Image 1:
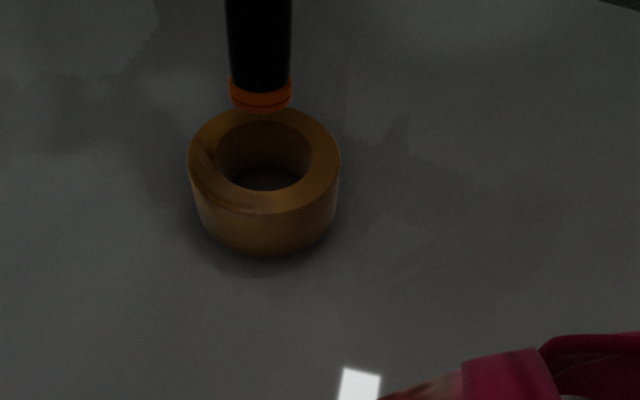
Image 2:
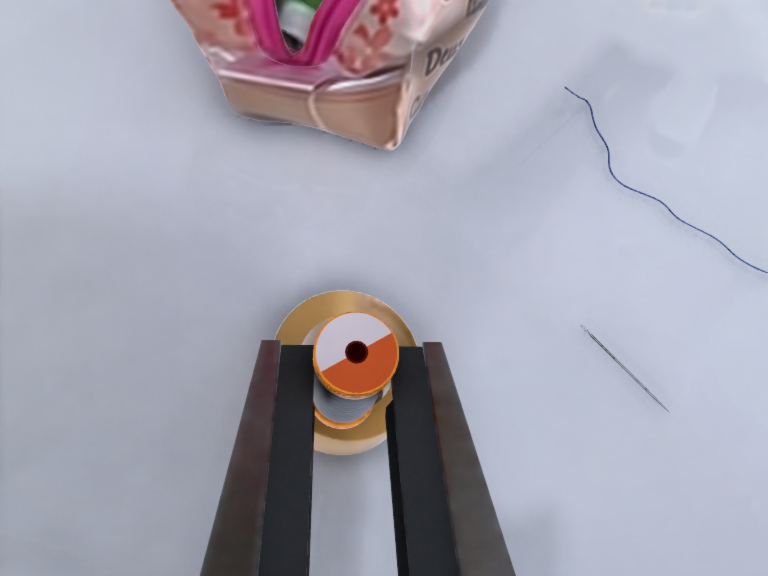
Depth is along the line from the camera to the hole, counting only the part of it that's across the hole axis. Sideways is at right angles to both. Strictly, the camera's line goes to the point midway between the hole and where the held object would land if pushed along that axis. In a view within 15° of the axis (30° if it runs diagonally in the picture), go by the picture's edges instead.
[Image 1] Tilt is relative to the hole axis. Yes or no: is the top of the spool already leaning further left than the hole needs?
no

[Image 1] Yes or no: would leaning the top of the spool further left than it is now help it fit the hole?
yes

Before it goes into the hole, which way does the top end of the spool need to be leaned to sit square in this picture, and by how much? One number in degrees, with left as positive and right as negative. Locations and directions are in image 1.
2.2°

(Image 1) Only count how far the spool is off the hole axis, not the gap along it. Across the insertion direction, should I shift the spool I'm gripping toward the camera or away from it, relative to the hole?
I should shift it toward the camera.

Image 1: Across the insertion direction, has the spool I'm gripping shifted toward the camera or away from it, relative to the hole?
It has shifted away from the camera.

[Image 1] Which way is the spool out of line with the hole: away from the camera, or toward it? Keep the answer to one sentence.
It is out of line away from the camera.

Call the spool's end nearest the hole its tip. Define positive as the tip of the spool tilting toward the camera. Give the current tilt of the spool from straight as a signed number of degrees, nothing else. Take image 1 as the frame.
6.1

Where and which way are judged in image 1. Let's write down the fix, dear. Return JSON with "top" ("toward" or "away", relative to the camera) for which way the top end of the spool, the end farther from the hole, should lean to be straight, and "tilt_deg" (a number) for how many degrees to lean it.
{"top": "toward", "tilt_deg": 6.1}

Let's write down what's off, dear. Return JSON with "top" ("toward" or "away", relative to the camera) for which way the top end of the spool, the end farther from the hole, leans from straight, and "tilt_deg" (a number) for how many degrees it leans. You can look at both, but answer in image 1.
{"top": "away", "tilt_deg": 6.1}
